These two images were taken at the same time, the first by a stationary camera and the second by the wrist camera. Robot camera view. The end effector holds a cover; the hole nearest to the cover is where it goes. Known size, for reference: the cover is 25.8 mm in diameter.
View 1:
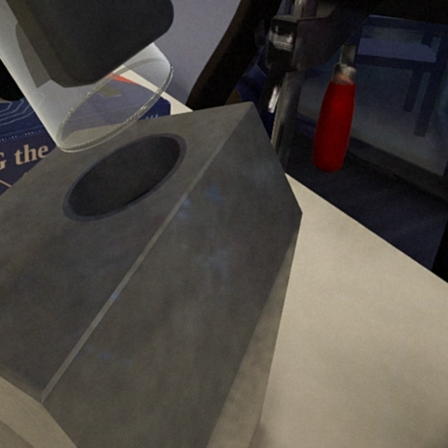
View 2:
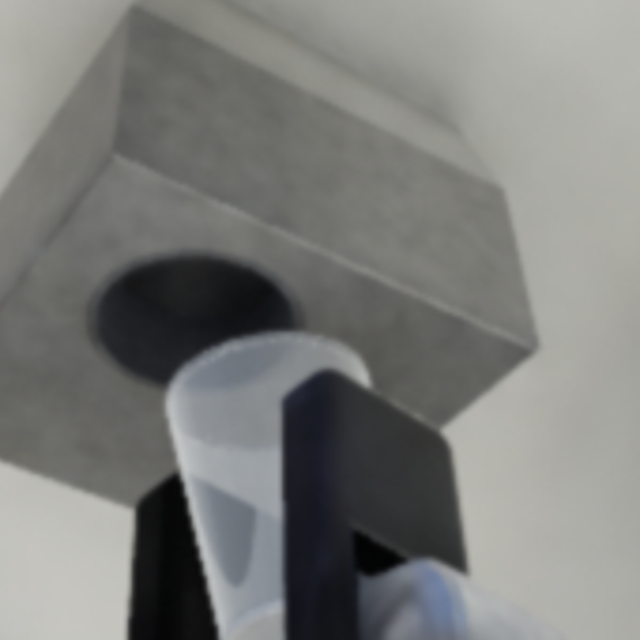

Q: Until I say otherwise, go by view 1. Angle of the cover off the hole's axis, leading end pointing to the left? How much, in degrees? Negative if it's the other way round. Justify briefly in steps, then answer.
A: Leading end at (113,103)
10 mm back along its center line: (82,60)
If it were straight, that would be at (87,56)
The difference has a component of 6.9 px to the left
At about 5.58 px/mm, that's 6.9 / 5.58 = 1.2 mm
Its rear end leans asin(1.2 / 10) = 7° that way, so its leading end points to the right
=> -7
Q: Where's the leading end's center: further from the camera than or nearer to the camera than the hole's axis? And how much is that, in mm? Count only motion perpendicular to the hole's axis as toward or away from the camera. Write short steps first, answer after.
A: View 1: leading end at (113,103), hole at (123,172)
View 2: leading end at (267,392), hole at (195,326)
Let g be the gap along the axis, d the offset away from view 1's camera, and s the offset to the right in view 1
s ≈ 5.3 mm
In view 1 it looks 12.0 mm out along the axis: 0.92 g + 0.4 d - 0.01 s = 12.0
In view 2 it looks 9.5 mm across the axis (right is positive): -0.92 d - 0.38 s = 9.5
Solving: g = 18.5 mm, d = -12.5 mm
=> nearer, 12.5 mm
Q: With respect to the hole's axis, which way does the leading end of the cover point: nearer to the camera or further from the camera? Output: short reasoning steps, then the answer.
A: If it were straight, the cover would be seen about 75° from end-on
It's seen about 70° from end-on
Its rear end leans 75 - 70 = 5° nearer to the camera, so its leading end points further from the camera
=> further
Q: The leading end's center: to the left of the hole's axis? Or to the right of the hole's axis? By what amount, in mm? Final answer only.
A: right, 5.3 mm
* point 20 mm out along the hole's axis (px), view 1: (79,98)
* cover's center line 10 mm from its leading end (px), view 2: (278,463)
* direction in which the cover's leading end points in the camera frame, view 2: [-0.09, -0.70, 0.71]
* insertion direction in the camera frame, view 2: [0.04, -0.64, 0.77]
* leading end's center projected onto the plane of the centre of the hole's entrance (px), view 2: (266,282)
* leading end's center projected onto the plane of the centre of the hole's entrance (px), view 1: (157,182)
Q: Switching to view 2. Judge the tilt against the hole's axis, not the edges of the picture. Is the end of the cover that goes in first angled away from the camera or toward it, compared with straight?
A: toward
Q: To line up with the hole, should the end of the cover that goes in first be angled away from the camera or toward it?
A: away
